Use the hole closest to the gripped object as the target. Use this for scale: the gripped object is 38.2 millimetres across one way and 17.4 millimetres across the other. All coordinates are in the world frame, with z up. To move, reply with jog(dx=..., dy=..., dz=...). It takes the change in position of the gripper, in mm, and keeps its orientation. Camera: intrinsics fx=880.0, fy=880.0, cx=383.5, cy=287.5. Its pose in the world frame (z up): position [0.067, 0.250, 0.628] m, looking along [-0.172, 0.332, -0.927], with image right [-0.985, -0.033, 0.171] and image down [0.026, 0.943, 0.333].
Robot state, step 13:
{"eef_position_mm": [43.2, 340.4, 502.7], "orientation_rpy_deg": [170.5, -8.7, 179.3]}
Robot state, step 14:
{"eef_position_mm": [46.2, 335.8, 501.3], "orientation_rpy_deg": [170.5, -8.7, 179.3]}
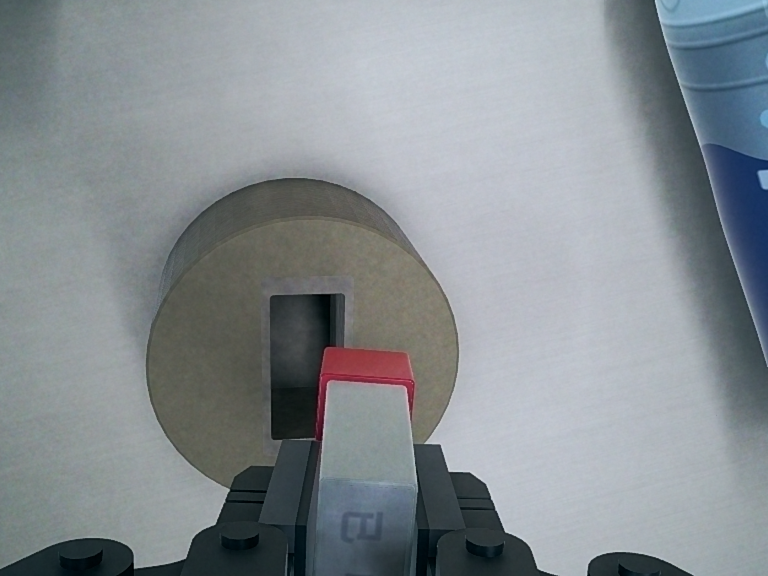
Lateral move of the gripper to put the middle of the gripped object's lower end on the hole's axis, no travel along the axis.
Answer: jog(dx=7.8, dy=0.0, dz=0.0)
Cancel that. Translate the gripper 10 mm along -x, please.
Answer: jog(dx=-10.0, dy=0.0, dz=0.0)
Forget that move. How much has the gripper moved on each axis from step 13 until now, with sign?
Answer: [3.0, -4.6, -1.4]
